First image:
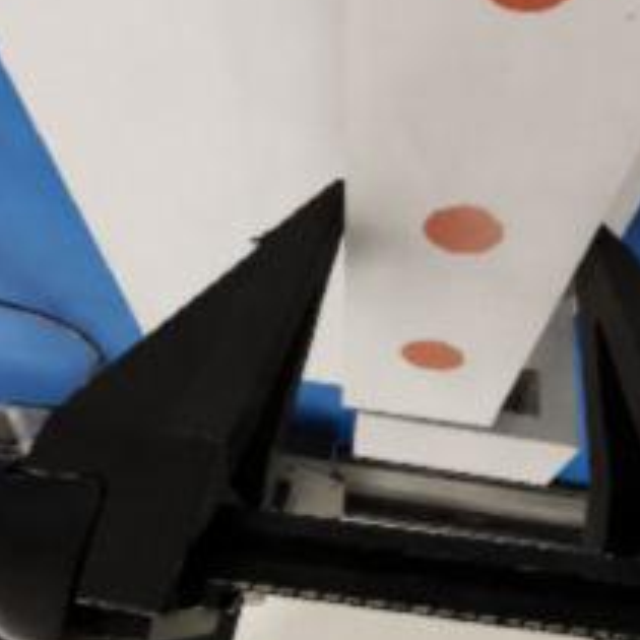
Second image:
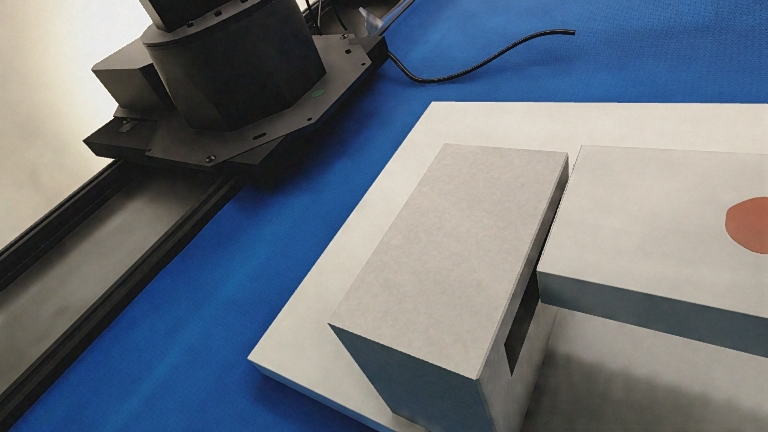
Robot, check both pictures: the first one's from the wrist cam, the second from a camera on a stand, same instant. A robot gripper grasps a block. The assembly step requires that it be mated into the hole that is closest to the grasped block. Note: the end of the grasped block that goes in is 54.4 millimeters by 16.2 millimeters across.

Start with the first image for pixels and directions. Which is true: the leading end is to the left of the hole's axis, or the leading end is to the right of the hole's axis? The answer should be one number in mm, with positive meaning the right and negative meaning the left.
-15.5
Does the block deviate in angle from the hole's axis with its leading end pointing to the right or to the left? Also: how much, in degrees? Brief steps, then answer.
Leading end at [418, 396]
50 mm back along its center line: [435, 330]
If it were straight, that would be at [438, 329]
The difference has a component of 1.7 px to the left
At about 3.25 px/mm, that's 1.7 / 3.25 = 0.5 mm
Its back end leans asin(0.5 / 50) = 1° that way, so its leading end points to the right
Answer: 1° right
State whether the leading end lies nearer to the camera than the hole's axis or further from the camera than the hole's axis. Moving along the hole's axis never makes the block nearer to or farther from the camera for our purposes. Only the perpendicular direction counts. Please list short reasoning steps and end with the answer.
The first image: leading end at [418, 396], hole at [467, 381]
The second image: leading end at [561, 218], hole at [537, 280]
Let g be the gap along the axis, d the offset away from the first image's camera, and s the offset to the right in the first image
s ≈ -15.5 mm
In the first image it looks -12.4 mm out along the axis: 0.46 g + 0.89 d + 0.06 s = -12.4
In the second image it looks 3.1 mm out along the axis: 0.98 g + 0.14 d - 0.15 s = 3.1
Solving: g = 2.8 mm, d = -14.4 mm
Answer: nearer
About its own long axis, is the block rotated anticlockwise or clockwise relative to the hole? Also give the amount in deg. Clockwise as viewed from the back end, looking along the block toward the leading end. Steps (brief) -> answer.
Across its leading end, its midline runs from [346, 386] to [490, 406]
Matched to the hole, that would run from [346, 385] to [490, 407]
So it's rolled about 1° anticlockwise
Answer: 1° anticlockwise
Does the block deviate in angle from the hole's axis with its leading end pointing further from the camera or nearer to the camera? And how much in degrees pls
1° further
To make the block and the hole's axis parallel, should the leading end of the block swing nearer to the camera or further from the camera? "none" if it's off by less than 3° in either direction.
none
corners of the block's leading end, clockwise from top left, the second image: [580, 144], [581, 179], [540, 302], [535, 270]
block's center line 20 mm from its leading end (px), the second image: [633, 228]
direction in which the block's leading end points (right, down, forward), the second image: [-0.83, -0.14, 0.54]
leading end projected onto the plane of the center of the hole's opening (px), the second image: [552, 216]
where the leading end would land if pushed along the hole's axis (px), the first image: [417, 399]
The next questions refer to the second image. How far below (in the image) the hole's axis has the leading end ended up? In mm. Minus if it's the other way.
-20.9
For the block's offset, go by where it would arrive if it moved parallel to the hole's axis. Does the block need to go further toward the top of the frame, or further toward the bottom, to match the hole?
Further toward the bottom
